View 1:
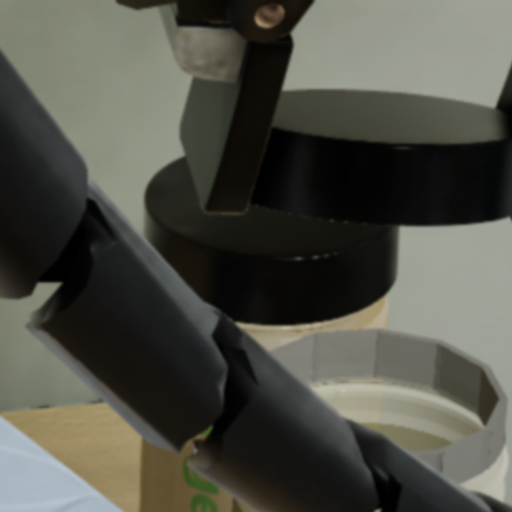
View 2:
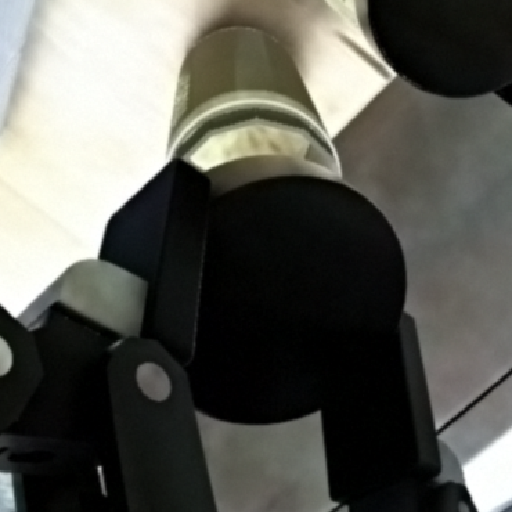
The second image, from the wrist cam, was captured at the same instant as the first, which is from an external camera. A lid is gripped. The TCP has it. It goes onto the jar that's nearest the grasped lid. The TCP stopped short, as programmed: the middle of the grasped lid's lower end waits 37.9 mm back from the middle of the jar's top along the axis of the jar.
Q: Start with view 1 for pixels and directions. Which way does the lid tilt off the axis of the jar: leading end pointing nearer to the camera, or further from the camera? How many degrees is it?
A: nearer, 15 degrees
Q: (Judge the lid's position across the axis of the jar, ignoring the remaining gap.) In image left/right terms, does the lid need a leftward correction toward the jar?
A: No
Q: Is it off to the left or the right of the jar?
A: left
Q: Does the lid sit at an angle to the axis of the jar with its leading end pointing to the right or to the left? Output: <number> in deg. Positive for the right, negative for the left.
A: 0
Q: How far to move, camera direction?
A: 0.7 mm away from the camera.
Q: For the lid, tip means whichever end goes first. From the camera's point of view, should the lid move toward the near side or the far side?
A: Toward the far side.
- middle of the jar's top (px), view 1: [376, 391]
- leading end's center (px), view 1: [373, 193]
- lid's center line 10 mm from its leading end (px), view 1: [377, 134]
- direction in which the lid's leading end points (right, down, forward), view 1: [-0.06, 0.97, 0.23]
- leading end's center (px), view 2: [261, 281]
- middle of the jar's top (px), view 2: [256, 204]
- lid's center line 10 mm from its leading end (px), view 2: [279, 304]
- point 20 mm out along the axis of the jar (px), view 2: [263, 245]
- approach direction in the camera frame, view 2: [-0.18, -0.39, 0.91]
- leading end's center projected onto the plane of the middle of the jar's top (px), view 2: [248, 197]
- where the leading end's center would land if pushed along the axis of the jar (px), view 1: [359, 391]
